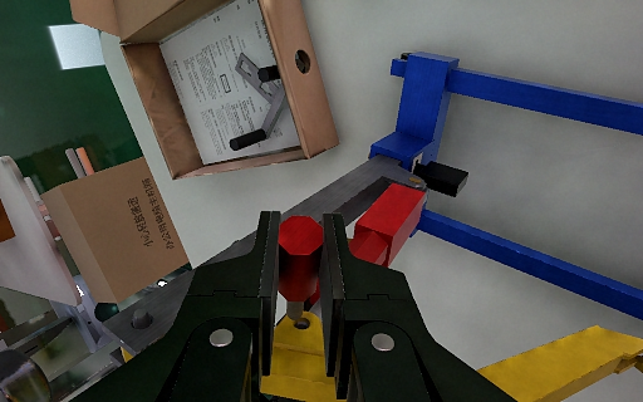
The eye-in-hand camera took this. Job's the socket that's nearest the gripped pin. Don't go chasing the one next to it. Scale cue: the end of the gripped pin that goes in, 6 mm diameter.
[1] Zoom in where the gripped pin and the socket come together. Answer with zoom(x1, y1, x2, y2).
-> zoom(190, 200, 370, 380)
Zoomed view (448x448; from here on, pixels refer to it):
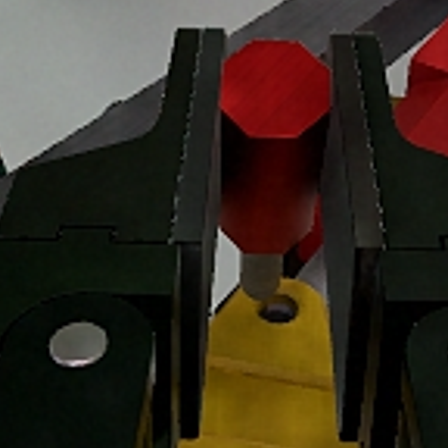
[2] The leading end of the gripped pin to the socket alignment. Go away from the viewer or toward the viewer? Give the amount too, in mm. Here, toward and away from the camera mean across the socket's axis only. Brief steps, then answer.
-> Leading end at (259, 286), socket at (278, 306)
Gap along the axis ≈ 11.3 mm
Pushed straight in, it lands at (255, 340)
Its miss has a component of 36.2 px toward the viewer
Scale that way ≈ 4.86 px/mm
Offset = 36.2 / 4.86 = 7.4 mm
Final answer: 7.4 mm away
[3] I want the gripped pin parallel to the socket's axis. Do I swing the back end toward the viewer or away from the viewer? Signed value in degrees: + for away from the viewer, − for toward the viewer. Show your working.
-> If it were straight, the gripped pin would be seen about 46° from end-on
It's seen about 21° from end-on
Its back end leans 46 - 21 = 25° toward the viewer, so its leading end points away from the viewer
Final answer: 25
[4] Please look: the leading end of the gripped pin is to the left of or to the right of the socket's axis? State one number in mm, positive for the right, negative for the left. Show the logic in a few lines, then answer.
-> Leading end at (259, 286), socket at (278, 306)
Gap along the axis ≈ 11.3 mm
Pushed straight in, it lands at (255, 340)
Its miss has a component of 20.0 px to the left
Scale that way ≈ 6.38 px/mm
Offset = 20.0 / 6.38 = 3.1 mm
Final answer: -3.1
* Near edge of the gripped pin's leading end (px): (258, 303)
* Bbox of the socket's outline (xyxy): [258, 291, 299, 321]
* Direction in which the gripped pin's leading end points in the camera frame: [-0.08, 0.59, 0.80]
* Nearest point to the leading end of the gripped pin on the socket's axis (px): (283, 252)
